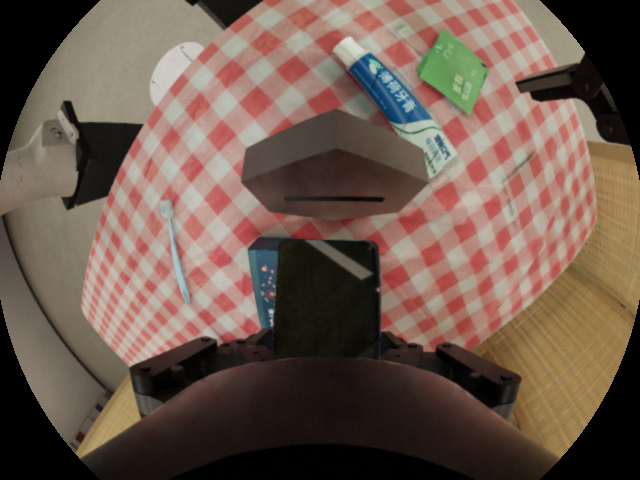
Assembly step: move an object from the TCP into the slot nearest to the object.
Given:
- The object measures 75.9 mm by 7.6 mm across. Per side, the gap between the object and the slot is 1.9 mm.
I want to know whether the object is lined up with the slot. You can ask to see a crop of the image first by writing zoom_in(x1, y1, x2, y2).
zoom_in(210, 160, 450, 400)
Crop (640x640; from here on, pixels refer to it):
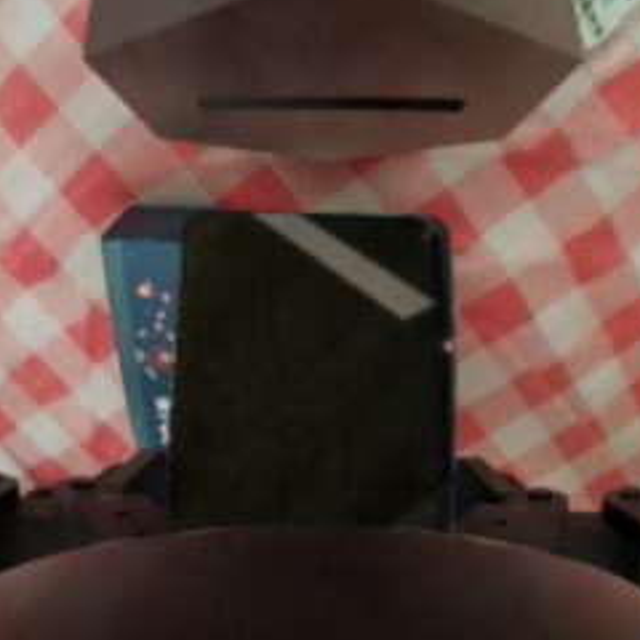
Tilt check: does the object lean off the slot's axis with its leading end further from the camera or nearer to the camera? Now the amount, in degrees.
further, 12.7°
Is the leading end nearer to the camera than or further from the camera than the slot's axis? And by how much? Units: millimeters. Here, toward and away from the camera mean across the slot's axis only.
Can't tell exactly from this view: somewhere between 6.0 mm nearer and 4.0 mm further. I'd look again from closer, or from another side.
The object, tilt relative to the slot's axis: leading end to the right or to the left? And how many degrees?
right, 0.2°
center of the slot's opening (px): [332, 103]
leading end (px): [315, 213]
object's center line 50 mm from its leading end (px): [312, 392]
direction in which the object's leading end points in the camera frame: [0.03, -0.93, 0.37]
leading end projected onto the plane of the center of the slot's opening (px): [316, 103]
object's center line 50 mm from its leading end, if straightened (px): [313, 391]
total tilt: 12.7°
